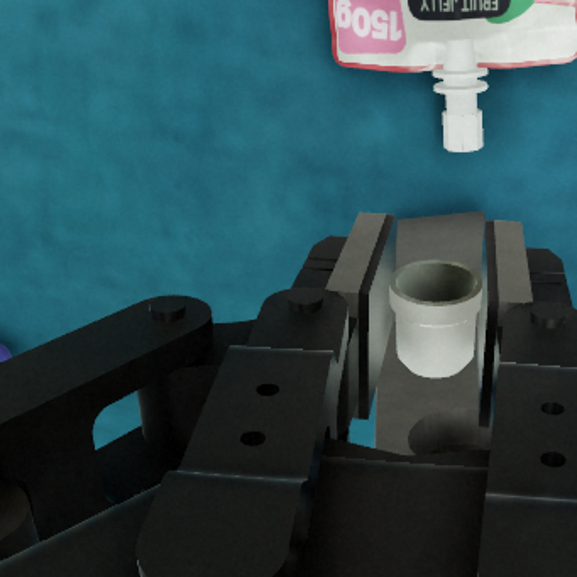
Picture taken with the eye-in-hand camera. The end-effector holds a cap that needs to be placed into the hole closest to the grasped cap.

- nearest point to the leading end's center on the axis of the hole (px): [445, 330]
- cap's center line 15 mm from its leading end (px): [436, 290]

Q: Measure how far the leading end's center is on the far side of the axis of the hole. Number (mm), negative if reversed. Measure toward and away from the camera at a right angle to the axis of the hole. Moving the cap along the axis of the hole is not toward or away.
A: -11

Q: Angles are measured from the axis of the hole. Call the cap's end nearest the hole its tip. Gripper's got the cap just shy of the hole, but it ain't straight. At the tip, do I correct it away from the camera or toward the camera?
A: Toward

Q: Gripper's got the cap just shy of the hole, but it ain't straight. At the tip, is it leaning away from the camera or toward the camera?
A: Away
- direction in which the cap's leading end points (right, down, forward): [-0.03, 0.92, 0.38]
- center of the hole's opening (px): [455, 435]
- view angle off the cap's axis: 56°
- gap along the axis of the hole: 26 mm
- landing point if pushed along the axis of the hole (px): [447, 467]

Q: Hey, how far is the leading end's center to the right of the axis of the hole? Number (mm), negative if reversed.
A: -2

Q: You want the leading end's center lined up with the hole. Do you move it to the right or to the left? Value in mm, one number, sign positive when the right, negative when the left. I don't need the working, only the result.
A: 2
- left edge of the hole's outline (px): [406, 440]

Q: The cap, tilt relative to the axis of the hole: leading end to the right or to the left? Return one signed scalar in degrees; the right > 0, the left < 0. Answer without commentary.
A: -6

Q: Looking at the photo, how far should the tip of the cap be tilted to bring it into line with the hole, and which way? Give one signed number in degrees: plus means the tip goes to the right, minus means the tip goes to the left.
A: 6°
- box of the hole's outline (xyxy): [407, 408, 503, 464]
